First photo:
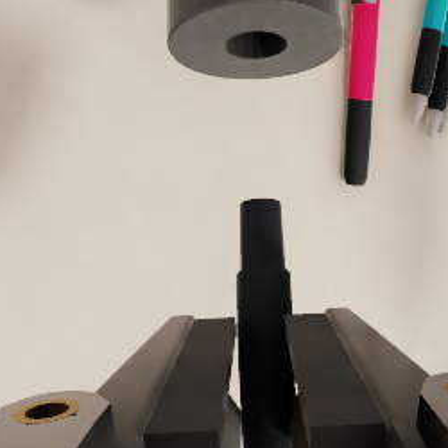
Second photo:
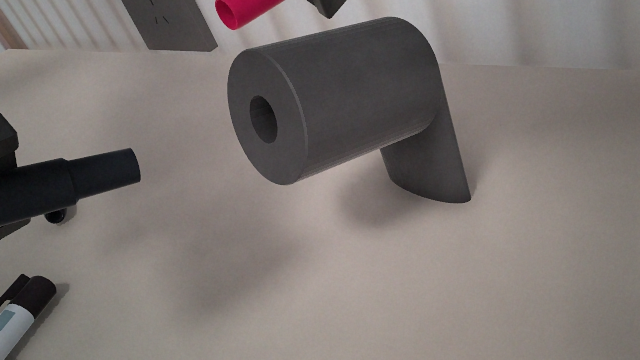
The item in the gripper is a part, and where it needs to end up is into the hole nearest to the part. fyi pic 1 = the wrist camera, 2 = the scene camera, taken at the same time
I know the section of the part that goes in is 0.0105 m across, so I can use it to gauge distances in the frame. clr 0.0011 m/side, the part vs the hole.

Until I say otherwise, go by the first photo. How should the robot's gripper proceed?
Swing the part's tail end 5° away from the camera, pivoting on its leading end. Then guide it straight in.
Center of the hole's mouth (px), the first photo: [255, 45]
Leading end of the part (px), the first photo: [260, 204]
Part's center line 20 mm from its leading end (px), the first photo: [264, 305]
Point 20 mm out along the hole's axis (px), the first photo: [260, 132]
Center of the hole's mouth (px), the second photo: [263, 119]
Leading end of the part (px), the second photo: [134, 165]
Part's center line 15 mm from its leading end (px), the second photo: [63, 182]
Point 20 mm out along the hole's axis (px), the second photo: [192, 142]
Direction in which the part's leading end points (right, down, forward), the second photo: [0.82, -0.26, 0.51]
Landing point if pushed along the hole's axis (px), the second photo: [263, 123]
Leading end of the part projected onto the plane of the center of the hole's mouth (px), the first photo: [253, 47]
